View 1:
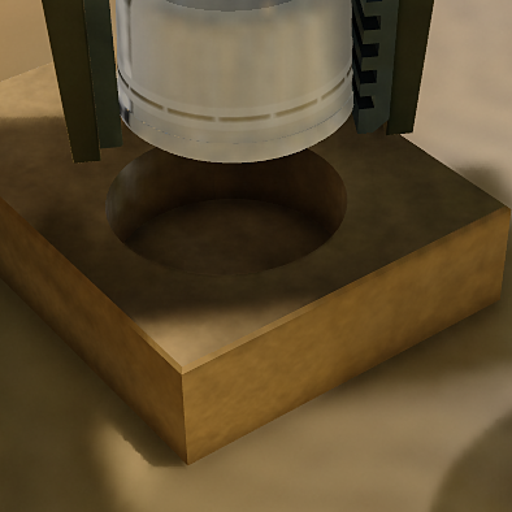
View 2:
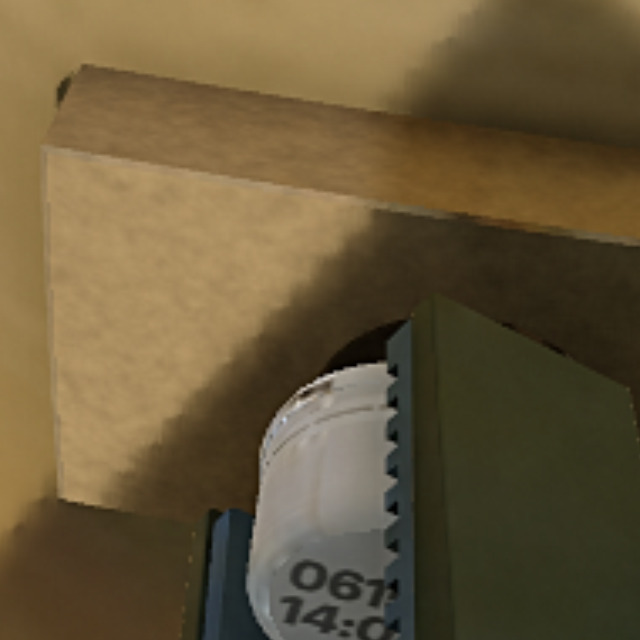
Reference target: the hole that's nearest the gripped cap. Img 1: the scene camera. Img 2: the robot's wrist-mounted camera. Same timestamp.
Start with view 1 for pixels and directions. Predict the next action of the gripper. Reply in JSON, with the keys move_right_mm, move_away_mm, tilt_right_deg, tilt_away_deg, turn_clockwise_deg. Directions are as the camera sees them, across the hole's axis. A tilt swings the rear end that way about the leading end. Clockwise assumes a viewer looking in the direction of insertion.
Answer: {"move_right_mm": -1.8, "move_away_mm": -6.0, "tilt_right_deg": 0, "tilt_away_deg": 0, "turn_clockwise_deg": 0}
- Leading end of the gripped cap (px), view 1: (236, 99)
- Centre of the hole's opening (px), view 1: (226, 199)
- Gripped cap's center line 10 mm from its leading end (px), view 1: (234, 31)
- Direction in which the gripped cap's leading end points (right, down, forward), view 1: [0.02, 0.72, 0.69]
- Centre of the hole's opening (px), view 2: (457, 425)
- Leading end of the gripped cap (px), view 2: (417, 469)
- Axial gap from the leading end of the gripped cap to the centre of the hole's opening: 11.9 mm
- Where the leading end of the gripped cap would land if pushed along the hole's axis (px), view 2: (427, 390)
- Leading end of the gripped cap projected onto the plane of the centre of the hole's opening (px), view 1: (238, 173)
